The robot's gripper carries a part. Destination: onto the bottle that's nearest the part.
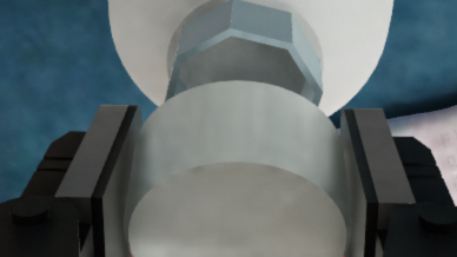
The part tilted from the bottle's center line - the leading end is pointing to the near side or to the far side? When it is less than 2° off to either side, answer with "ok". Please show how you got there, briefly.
Leading end at (238, 161)
10 mm back along its center line: (238, 205)
If it were straight, that would be at (236, 196)
The difference has a component of 9.3 px to the far side
At about 5.04 px/mm, that's 9.3 / 5.04 = 1.8 mm
Its back end leans asin(1.8 / 10) = 10° that way, so its leading end points to the near side
Final answer: Near side

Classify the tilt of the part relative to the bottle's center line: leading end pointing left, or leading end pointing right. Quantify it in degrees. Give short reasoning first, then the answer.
Leading end at (238, 161)
10 mm back along its center line: (238, 205)
If it were straight, that would be at (236, 196)
The difference has a component of 2.3 px right
At about 6.16 px/mm, that's 2.3 / 6.16 = 0.4 mm
Its back end leans asin(0.4 / 10) = 2° that way, so its leading end points left
Final answer: Left, 2°

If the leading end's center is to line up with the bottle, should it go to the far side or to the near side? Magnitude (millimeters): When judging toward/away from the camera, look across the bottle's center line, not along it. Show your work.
Leading end at (238, 161), bottle at (242, 101)
Gap along the axis ≈ 17.7 mm
Pushed straight on, it lands at (242, 109)
Its miss has a component of 7.9 px to the far side
Scale that way ≈ 4.57 px/mm
Offset = 7.9 / 4.57 = 1.7 mm
Final answer: Near side, 1.7 mm
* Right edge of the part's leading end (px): (343, 166)
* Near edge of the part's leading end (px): (244, 80)
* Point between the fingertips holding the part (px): (240, 171)
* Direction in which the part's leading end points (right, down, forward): [0.02, -0.60, 0.80]
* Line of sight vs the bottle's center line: 30°
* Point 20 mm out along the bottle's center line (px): (238, 160)
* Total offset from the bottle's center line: 1.7 mm
